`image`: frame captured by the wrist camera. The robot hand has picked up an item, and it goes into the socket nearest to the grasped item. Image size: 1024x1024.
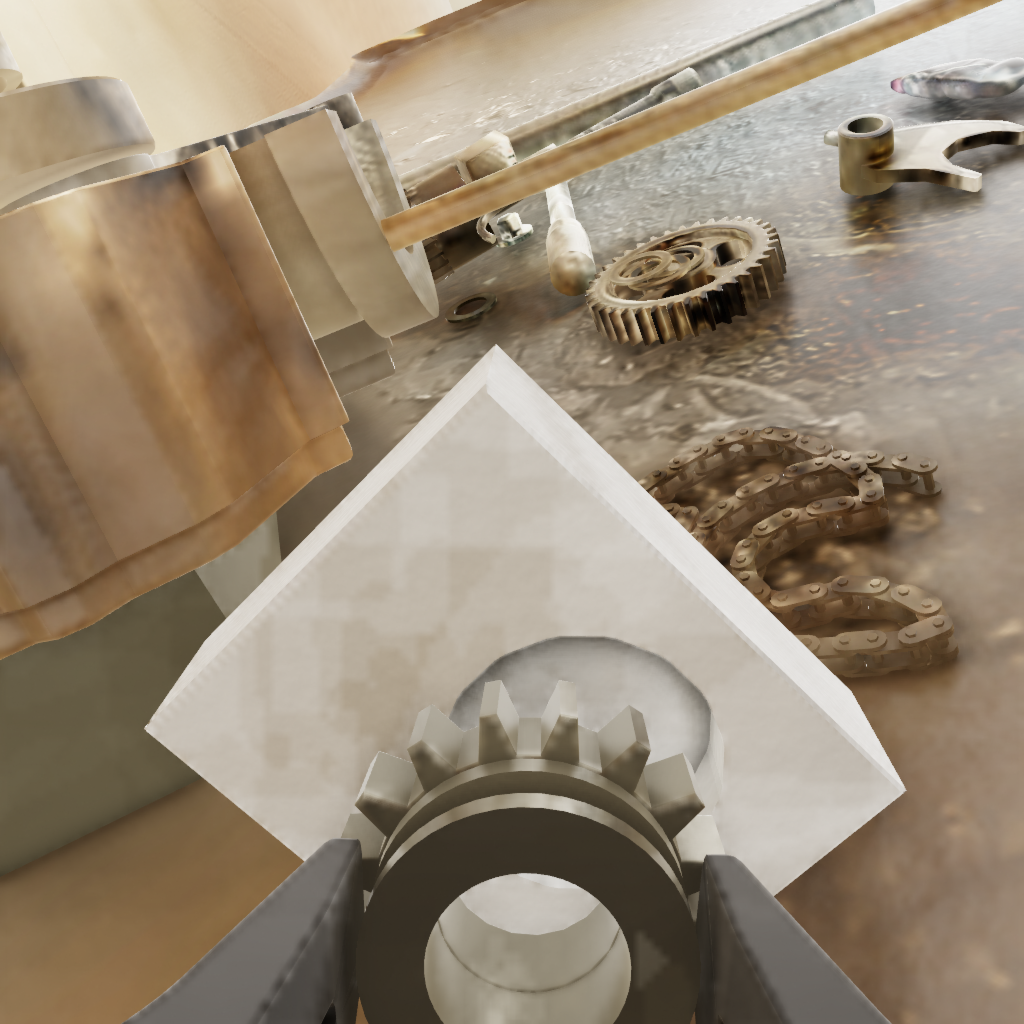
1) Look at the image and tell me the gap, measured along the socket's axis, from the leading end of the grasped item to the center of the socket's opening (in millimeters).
36.5
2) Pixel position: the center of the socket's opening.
[580, 767]
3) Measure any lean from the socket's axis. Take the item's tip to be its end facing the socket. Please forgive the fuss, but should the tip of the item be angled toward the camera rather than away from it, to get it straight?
Yes
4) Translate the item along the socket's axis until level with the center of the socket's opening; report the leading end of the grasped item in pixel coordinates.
[534, 697]
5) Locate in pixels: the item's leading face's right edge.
[716, 853]
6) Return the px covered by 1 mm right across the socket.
7.2
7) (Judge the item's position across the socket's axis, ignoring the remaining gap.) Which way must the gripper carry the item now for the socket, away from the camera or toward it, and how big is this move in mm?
Away from the camera, 10.6 mm.
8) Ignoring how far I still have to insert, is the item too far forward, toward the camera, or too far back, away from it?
It's too far forward.
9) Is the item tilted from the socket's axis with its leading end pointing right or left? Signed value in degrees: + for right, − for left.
0
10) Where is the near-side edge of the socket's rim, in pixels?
[579, 634]
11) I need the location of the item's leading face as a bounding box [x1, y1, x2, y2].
[349, 678, 714, 1021]
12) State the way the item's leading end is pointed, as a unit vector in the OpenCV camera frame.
[0.03, -0.17, 0.99]
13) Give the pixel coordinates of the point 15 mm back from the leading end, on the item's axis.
[528, 928]
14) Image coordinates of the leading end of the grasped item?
[530, 854]
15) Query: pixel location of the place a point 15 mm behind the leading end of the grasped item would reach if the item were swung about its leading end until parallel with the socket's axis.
[528, 948]
